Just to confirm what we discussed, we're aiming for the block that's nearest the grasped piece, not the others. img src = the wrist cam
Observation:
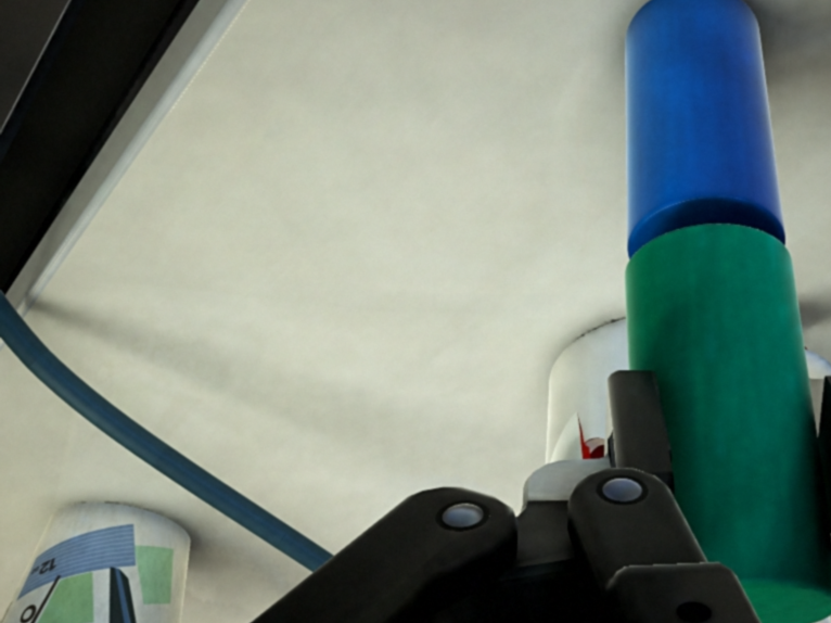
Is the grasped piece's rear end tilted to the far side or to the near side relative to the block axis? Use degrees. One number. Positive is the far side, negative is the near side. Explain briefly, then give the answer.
Leading end at (707, 269)
50 mm back along its center line: (733, 542)
If it were straight, that would be at (725, 530)
The difference has a component of 13.6 px to the far side
At about 2.74 px/mm, that's 13.6 / 2.74 = 5.0 mm
Its rear end leans asin(5.0 / 50) = 6° that way, so its leading end points to the near side
Answer: 6
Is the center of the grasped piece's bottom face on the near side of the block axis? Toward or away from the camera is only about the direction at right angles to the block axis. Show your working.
Leading end at (707, 269), block at (706, 250)
Gap along the axis ≈ 9.8 mm
Pushed straight on, it lands at (704, 228)
Its miss has a component of 22.3 px to the near side
Scale that way ≈ 3.44 px/mm
Offset = 22.3 / 3.44 = 6.5 mm
Answer: yes
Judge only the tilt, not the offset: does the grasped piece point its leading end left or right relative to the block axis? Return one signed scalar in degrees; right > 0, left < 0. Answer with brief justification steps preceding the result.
Leading end at (707, 269)
50 mm back along its center line: (733, 542)
If it were straight, that would be at (725, 530)
The difference has a component of 7.2 px right
At about 6.64 px/mm, that's 7.2 / 6.64 = 1.1 mm
Its rear end leans asin(1.1 / 50) = 1° that way, so its leading end points left
Answer: -1
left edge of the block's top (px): (627, 256)
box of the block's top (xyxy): [627, 197, 785, 297]
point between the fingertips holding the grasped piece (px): (727, 431)
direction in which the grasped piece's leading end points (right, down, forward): [-0.01, -0.86, 0.51]
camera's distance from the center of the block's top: 20.2 cm
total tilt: 6°
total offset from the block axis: 6.5 mm
